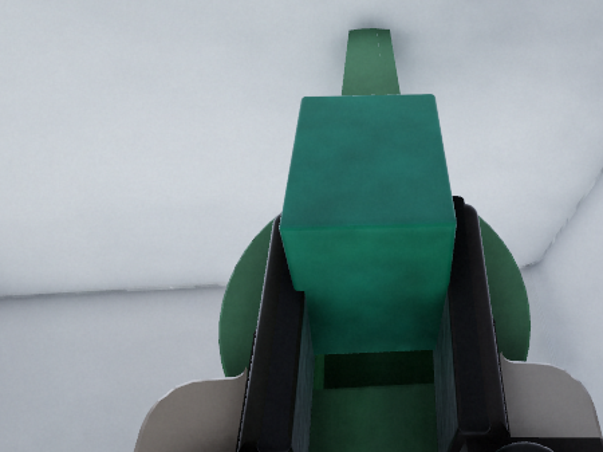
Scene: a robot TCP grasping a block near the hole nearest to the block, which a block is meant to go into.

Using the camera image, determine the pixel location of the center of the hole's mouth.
[376, 303]
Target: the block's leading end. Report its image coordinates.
[375, 281]
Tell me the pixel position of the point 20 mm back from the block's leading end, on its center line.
[371, 209]
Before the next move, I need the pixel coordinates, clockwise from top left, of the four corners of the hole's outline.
[317, 236], [430, 231], [445, 382], [310, 389]
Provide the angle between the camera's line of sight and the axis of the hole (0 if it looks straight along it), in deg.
22°
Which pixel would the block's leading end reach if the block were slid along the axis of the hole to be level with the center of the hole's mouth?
[377, 299]
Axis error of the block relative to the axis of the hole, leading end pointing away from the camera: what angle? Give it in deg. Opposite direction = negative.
-12
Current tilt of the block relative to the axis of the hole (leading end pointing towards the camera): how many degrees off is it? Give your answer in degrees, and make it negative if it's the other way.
12
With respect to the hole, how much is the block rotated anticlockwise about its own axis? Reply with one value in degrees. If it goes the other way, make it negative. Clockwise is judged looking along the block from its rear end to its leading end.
0
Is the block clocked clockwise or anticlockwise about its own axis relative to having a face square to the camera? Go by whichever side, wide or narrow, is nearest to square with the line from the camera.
Clockwise
